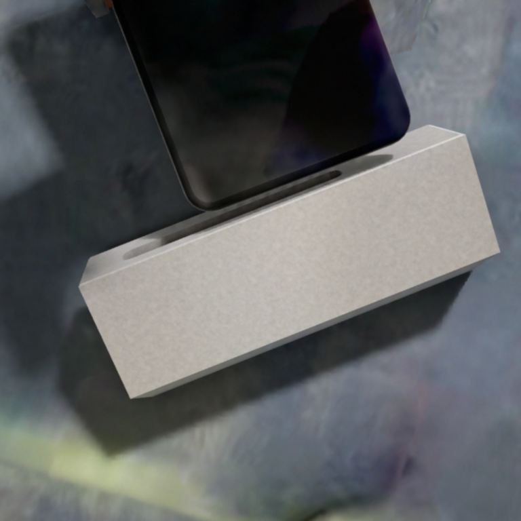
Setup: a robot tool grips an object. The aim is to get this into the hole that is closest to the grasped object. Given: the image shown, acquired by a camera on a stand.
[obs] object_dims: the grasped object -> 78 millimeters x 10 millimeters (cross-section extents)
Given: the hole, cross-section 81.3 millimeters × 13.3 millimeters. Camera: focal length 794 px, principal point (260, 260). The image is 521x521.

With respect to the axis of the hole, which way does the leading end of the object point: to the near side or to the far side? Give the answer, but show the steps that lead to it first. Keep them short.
If it were straight, the object would be seen about 78° from end-on
It's seen about 91° from end-on
Its rear end leans 91 - 78 = 13° to the far side, so its leading end points to the near side
Answer: near side
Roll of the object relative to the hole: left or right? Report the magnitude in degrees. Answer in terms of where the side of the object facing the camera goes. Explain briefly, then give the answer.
Across its leading end, its midline runs from (206, 215) to (405, 139)
Matched to the hole, that would run from (206, 215) to (405, 140)
So it's rolled about 2° left
Answer: left, 2°
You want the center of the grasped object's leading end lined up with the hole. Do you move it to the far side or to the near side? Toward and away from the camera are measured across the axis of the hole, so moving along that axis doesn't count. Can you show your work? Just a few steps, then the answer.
Leading end at (305, 177), hole at (231, 214)
Gap along the axis ≈ 5.4 mm
Pushed straight in, it lands at (311, 192)
Its miss has a component of 8.1 px to the near side
Scale that way ≈ 0.64 px/mm
Offset = 8.1 / 0.64 = 12.7 mm
Answer: far side
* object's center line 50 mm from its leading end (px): (251, 32)
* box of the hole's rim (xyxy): [121, 168, 345, 262]
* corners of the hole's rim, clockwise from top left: (123, 252), (336, 168), (345, 174), (121, 262)
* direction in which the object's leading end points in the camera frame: [0.35, 0.93, 0.06]
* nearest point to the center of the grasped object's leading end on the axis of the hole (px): (226, 200)
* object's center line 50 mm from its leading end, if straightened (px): (252, 28)
